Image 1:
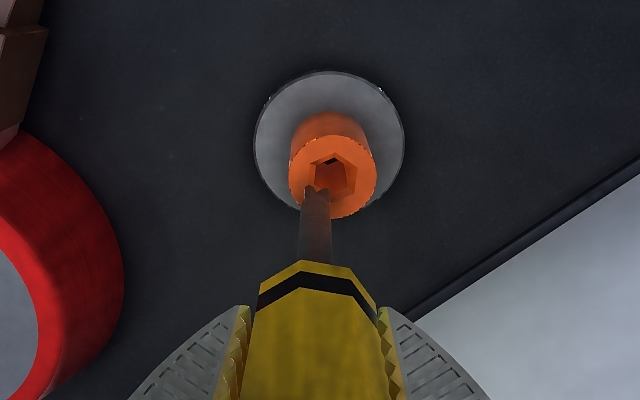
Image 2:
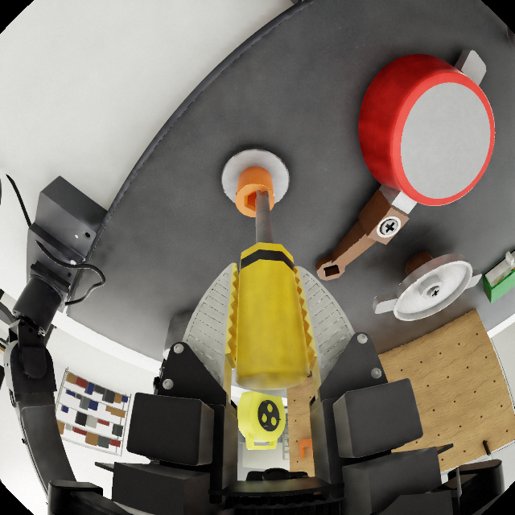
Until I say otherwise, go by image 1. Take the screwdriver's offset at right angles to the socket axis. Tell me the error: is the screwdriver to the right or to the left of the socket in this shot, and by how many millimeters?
To the left, 5.6 millimeters
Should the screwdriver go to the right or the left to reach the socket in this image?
The right
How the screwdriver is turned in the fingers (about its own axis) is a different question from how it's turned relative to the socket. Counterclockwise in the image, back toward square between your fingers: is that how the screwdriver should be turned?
Yes
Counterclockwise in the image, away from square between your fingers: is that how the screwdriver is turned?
No
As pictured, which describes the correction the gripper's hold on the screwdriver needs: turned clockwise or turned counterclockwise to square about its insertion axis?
It needs to be turned counterclockwise.
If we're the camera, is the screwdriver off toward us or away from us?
away from us
